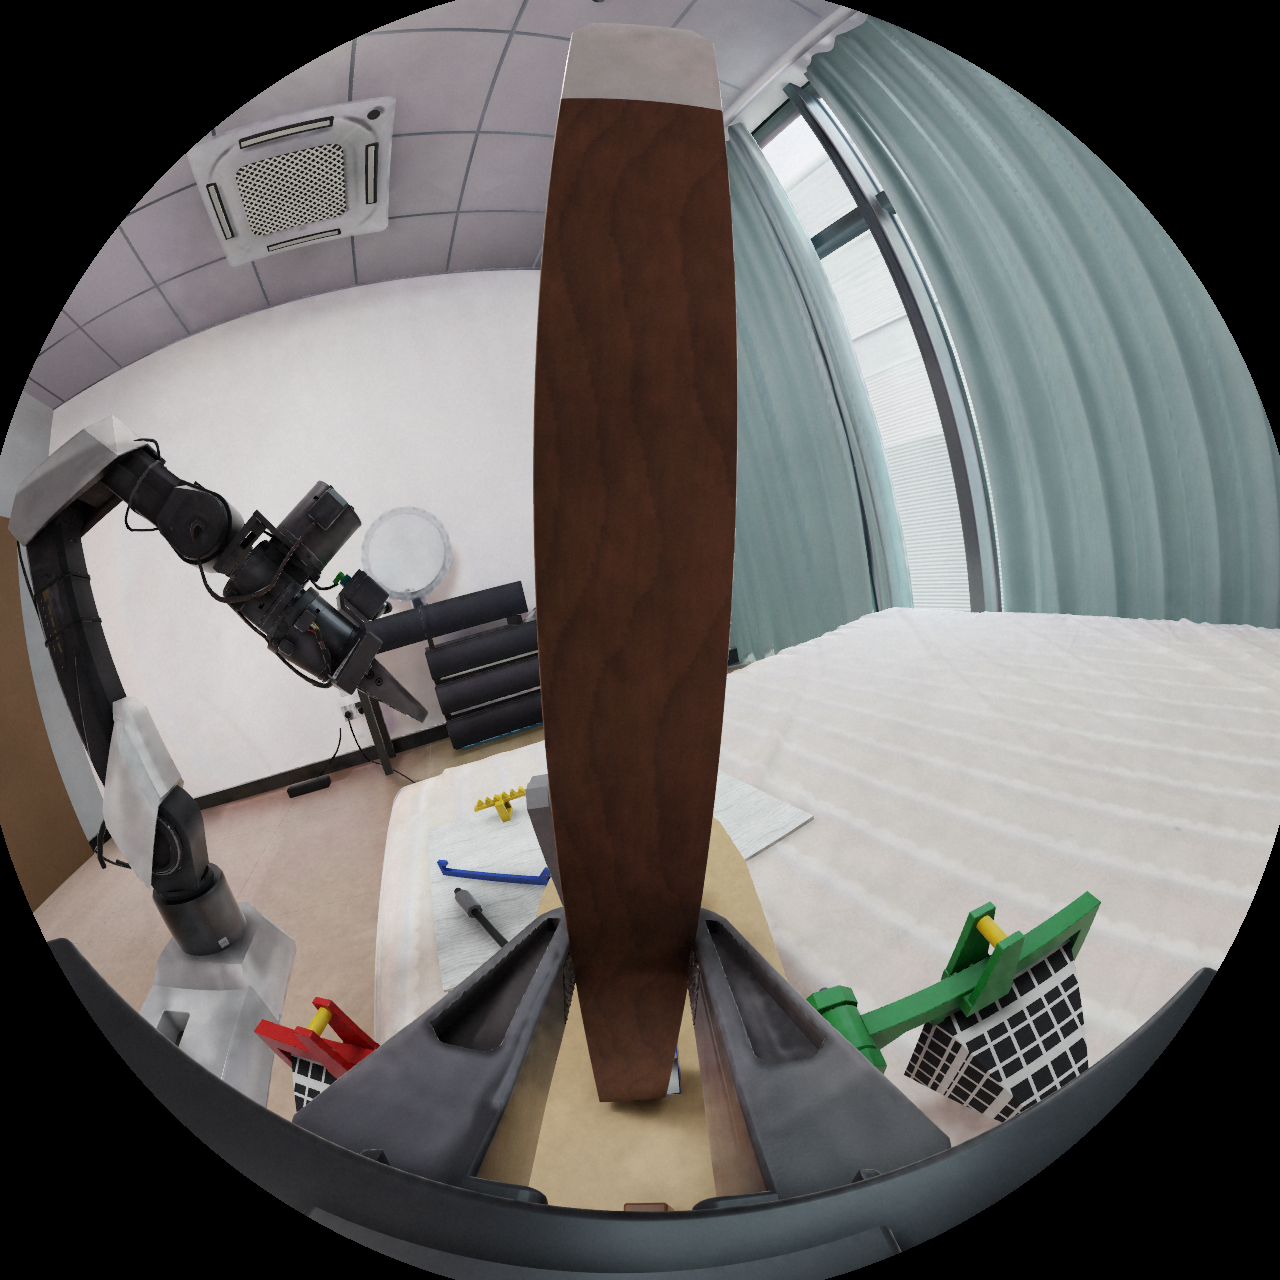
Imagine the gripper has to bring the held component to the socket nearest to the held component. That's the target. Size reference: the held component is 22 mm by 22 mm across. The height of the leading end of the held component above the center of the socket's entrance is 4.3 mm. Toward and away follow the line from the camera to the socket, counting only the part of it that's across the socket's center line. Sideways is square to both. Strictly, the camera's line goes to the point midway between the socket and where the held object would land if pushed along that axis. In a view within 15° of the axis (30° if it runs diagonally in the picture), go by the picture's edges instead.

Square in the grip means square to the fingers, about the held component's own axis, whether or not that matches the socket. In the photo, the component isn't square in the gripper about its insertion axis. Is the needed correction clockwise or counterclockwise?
Clockwise

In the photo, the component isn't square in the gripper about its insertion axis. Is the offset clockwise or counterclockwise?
Counterclockwise

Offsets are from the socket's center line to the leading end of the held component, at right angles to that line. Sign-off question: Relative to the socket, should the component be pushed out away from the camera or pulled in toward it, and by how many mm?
Out away from the camera, 5 mm

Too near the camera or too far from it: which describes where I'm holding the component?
Too near the camera.

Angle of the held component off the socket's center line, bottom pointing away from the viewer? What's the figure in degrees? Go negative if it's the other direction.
+11.6

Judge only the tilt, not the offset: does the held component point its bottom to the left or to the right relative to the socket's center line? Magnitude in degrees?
Left, 9.1°

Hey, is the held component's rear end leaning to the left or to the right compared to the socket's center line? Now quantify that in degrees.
Right, 9.1°

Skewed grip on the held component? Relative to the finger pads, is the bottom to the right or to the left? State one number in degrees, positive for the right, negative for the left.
+0.4

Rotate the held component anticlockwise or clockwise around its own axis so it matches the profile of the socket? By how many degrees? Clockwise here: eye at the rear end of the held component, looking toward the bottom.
Clockwise, 5.0°

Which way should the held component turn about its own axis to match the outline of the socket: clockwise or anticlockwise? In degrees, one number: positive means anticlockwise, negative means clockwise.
-5.0

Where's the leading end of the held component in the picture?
[629, 1075]

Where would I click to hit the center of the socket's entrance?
[645, 1061]

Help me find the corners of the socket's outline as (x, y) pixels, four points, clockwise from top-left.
[613, 1032], [675, 1025], [681, 1092], [611, 1099]

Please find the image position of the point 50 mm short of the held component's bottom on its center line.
[629, 1020]

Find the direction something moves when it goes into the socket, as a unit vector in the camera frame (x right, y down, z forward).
[0.21, 0.96, 0.16]

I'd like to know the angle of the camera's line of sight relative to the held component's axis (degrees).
19.1°

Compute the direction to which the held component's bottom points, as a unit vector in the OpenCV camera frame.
[-0.01, 0.96, 0.29]

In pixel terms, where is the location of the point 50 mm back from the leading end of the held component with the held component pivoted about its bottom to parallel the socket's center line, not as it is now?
[588, 1004]

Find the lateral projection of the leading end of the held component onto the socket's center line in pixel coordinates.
[642, 1057]

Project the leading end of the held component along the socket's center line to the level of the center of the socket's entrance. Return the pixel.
[632, 1079]
